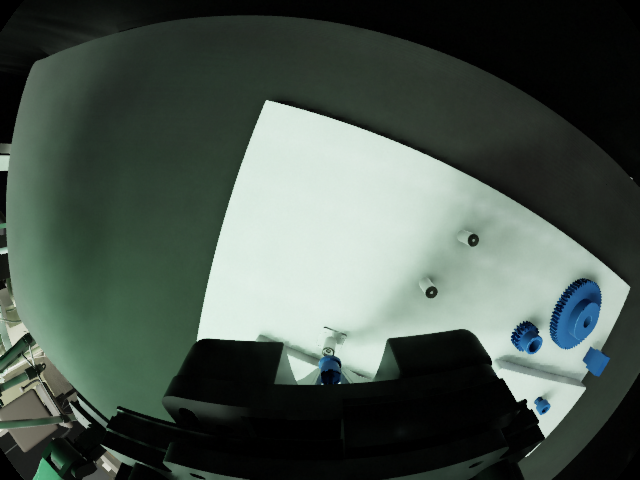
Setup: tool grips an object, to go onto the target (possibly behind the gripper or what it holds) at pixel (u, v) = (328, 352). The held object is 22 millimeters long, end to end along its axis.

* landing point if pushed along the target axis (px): (331, 357)
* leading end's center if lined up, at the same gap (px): (326, 358)
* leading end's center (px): (330, 363)
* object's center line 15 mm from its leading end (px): (330, 378)
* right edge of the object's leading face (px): (341, 364)
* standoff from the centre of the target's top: 6.6 mm

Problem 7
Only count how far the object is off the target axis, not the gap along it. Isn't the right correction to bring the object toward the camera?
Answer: Yes

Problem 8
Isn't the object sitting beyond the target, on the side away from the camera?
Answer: Yes

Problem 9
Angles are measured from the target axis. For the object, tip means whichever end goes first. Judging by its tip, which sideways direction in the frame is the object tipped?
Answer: Left

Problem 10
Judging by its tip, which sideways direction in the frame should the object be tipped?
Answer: Right
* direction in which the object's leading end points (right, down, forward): [0.02, -0.18, 0.98]
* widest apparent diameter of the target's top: 13 px
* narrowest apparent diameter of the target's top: 10 px
